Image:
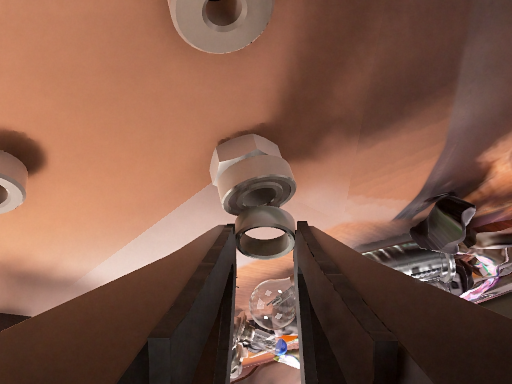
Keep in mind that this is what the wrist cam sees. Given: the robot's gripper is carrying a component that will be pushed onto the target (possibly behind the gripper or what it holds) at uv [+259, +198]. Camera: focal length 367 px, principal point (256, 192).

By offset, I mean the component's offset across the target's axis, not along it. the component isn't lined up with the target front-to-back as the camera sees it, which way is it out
back, away from the camera
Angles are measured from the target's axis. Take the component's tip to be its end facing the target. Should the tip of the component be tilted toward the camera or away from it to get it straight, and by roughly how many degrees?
Toward the camera, 14.5°
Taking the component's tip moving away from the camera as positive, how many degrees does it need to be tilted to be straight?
-14.5°
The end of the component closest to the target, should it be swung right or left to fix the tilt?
It should be swung left.
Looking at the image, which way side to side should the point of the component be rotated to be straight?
Left
